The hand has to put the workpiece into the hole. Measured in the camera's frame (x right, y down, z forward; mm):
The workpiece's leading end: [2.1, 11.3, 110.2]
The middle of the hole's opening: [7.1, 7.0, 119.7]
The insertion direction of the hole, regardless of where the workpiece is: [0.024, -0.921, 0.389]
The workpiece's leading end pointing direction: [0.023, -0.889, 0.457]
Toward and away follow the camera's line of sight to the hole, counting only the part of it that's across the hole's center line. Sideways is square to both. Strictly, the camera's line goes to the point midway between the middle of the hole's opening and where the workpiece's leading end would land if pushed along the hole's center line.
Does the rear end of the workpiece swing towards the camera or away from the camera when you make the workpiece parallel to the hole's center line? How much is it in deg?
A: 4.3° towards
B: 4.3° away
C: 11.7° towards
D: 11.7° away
B
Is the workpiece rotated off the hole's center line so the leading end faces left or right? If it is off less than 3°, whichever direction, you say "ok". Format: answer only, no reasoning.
ok
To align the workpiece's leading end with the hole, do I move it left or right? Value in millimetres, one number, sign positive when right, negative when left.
4.5
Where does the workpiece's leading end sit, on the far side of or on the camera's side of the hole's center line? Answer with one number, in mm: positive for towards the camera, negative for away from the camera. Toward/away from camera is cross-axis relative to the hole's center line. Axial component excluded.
7.3
